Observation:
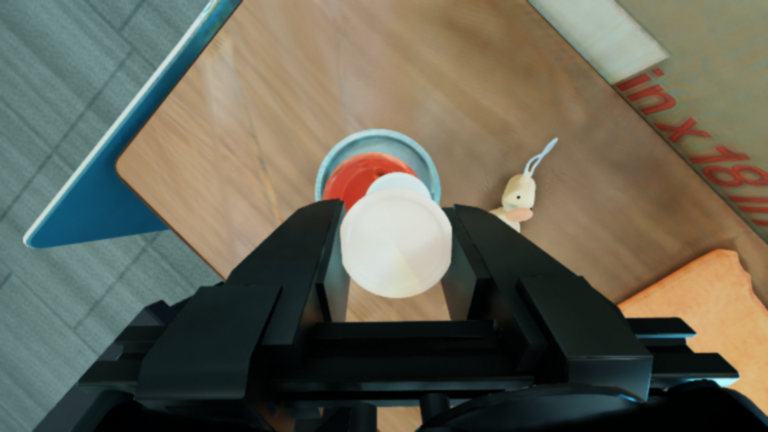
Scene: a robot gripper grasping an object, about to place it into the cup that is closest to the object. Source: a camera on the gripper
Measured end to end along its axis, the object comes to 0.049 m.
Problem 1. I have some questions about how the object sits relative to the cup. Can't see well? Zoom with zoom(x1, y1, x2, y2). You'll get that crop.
zoom(310, 80, 530, 300)
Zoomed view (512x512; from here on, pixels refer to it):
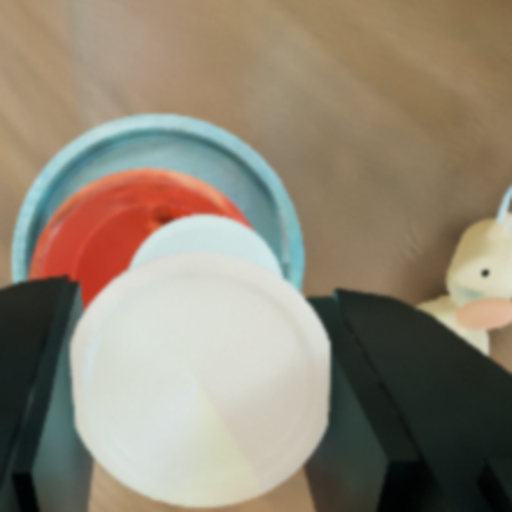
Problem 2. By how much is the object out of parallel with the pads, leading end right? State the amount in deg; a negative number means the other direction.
3
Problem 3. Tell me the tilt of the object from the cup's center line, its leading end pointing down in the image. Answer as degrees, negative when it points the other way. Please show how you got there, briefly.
Leading end at (204, 293)
30 mm back along its center line: (201, 338)
If it were straight, that would be at (200, 303)
The difference has a component of 35.3 px down in the image
At about 7.24 px/mm, that's 35.3 / 7.24 = 4.9 mm
Its tail end leans asin(4.9 / 30) = 9° that way, so its leading end points up in the image
Answer: -9
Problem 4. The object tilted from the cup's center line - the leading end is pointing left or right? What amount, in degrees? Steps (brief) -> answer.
Leading end at (204, 293)
30 mm back along its center line: (201, 338)
If it were straight, that would be at (200, 303)
The difference has a component of 0.6 px right
At about 7.28 px/mm, that's 0.6 / 7.28 = 0.1 mm
Its tail end leans asin(0.1 / 30) = 0° that way
Answer: 0°
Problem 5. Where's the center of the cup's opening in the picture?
(147, 291)
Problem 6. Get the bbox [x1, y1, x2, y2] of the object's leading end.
[126, 215, 282, 367]
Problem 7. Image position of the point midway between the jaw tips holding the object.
(194, 332)
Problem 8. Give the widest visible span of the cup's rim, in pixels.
222
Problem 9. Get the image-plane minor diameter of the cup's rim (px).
217
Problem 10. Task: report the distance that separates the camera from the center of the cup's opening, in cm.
11.8 cm
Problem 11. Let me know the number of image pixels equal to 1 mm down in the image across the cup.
5.1
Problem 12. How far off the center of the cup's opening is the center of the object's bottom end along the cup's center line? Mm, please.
Unclear from nearly end-on: roughly 0 to 11 mm. A look from the side would settle it.
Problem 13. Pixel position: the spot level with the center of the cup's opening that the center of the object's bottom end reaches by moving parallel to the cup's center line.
(204, 293)
